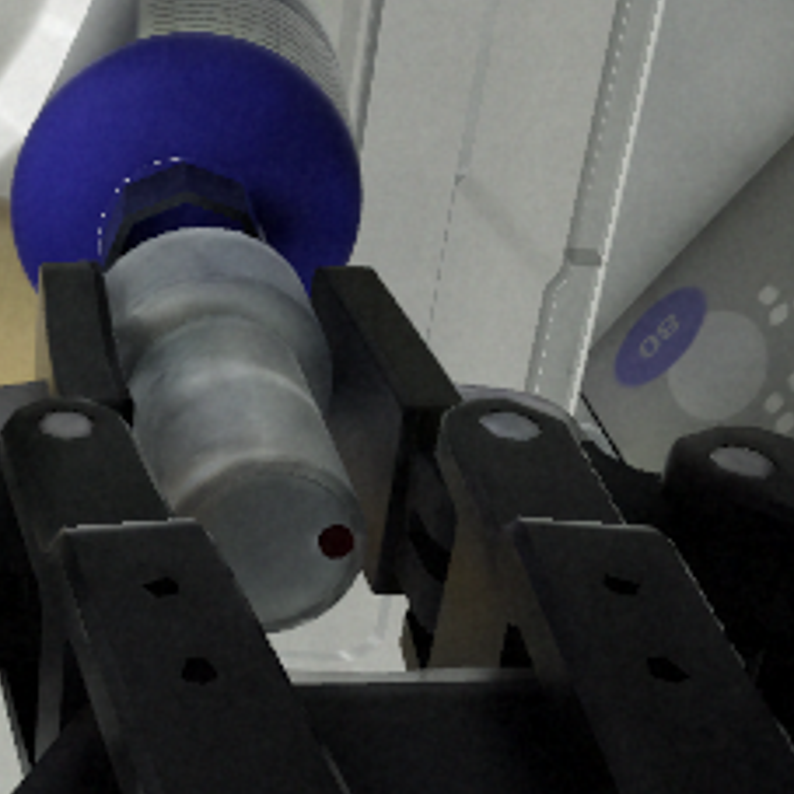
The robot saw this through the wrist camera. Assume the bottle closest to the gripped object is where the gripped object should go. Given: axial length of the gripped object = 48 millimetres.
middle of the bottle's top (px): [186, 272]
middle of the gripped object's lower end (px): [195, 334]
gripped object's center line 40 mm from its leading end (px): [266, 506]
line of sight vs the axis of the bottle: 23°
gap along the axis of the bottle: 19 mm
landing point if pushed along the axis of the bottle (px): [188, 272]
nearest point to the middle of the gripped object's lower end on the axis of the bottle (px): [192, 334]
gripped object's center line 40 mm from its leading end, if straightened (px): [214, 514]
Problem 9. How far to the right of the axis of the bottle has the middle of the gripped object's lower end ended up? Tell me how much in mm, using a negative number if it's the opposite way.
0
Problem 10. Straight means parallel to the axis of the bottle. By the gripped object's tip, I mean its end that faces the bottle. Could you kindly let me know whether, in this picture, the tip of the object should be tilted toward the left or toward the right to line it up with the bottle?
The tip should be tilted toward the right.
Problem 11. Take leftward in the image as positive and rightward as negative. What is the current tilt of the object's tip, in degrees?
7°
